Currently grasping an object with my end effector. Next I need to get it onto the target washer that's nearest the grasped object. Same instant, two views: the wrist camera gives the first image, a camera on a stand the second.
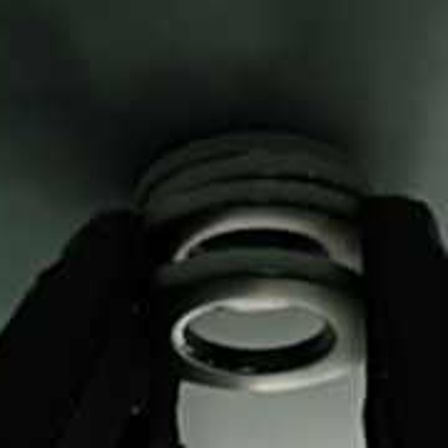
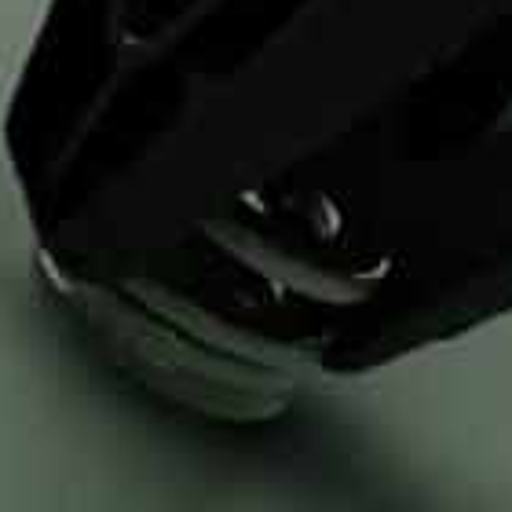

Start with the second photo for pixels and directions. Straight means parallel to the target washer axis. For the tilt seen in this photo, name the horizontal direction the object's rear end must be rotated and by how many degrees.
Left, 5°
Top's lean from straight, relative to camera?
3° toward the camera.
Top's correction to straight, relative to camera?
3° away from the camera.
